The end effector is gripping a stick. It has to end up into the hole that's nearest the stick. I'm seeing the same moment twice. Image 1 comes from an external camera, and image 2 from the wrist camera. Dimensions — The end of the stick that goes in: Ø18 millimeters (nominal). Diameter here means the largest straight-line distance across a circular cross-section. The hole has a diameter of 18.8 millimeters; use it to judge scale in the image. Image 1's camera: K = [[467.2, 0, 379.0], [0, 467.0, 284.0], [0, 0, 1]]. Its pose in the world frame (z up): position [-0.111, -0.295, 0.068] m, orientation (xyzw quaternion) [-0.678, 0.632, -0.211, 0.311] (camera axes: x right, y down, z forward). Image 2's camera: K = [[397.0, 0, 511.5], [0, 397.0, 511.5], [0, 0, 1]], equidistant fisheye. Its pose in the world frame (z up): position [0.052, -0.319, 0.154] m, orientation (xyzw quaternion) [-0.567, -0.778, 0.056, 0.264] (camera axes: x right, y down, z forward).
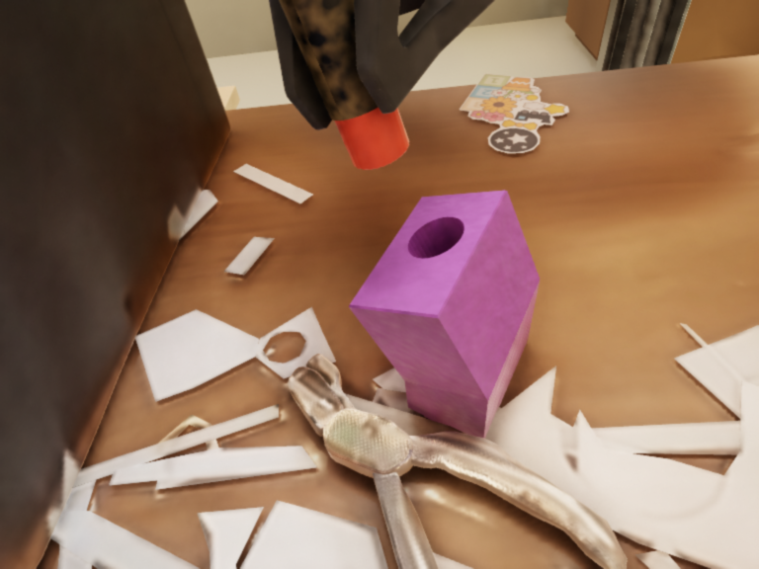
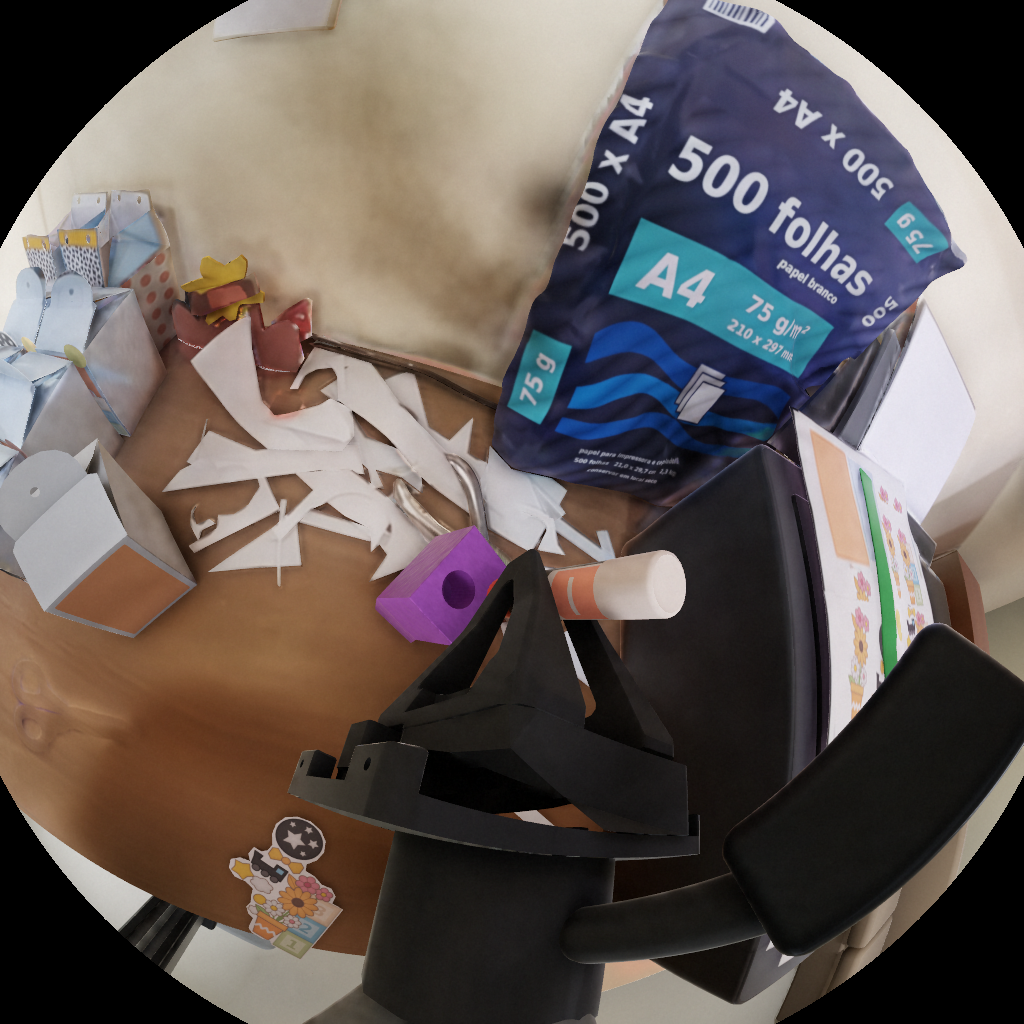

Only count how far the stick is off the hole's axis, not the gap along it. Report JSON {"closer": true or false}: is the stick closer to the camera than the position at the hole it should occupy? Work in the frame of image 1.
{"closer": false}
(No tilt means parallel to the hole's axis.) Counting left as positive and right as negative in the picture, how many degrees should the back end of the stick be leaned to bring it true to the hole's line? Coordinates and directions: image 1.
7°
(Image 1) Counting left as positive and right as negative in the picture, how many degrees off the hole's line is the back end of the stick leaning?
-7°
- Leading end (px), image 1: [381, 155]
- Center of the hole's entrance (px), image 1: [435, 237]
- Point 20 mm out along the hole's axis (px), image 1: [408, 185]
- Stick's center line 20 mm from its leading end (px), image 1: [354, 85]
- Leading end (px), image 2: [502, 597]
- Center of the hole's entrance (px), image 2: [459, 589]
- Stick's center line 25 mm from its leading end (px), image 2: [539, 595]
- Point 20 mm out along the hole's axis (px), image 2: [483, 587]
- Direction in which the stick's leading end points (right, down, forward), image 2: [-0.55, 0.21, 0.81]
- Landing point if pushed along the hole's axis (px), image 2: [463, 598]
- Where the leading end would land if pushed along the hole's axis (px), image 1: [424, 234]
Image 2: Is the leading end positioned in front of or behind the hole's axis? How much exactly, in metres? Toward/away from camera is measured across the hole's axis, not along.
0.002 m behind
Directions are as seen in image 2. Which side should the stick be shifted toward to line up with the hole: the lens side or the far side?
the lens side
